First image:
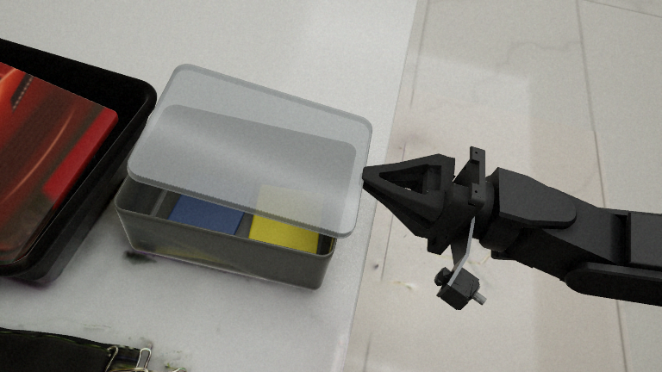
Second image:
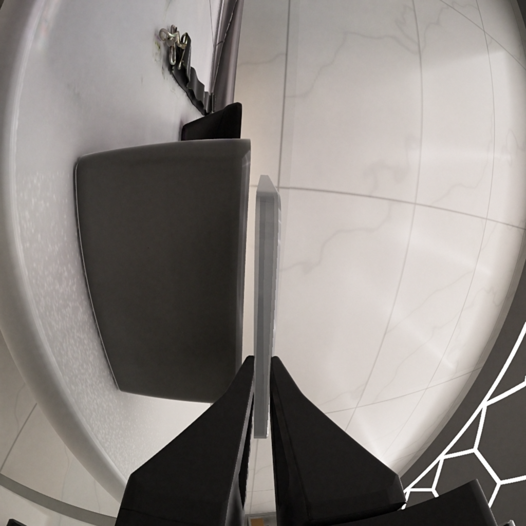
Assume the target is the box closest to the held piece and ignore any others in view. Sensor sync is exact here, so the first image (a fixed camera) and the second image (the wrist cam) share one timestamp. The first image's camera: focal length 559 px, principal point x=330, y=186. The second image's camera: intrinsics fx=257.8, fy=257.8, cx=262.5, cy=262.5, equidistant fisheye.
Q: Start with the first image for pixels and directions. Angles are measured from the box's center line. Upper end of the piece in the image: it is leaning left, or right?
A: right
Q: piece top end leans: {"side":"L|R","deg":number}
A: {"side":"R","deg":6.7}
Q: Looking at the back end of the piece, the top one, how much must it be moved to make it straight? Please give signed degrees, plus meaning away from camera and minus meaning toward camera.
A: +4.3°
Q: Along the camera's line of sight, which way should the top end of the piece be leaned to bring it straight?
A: Away from the camera
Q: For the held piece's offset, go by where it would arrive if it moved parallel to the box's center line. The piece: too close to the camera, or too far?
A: Too far
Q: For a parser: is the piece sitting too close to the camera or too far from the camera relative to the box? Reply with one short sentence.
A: It is too far from the camera.
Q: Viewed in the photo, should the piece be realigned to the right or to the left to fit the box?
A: Left
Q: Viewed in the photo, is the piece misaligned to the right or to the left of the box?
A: Right
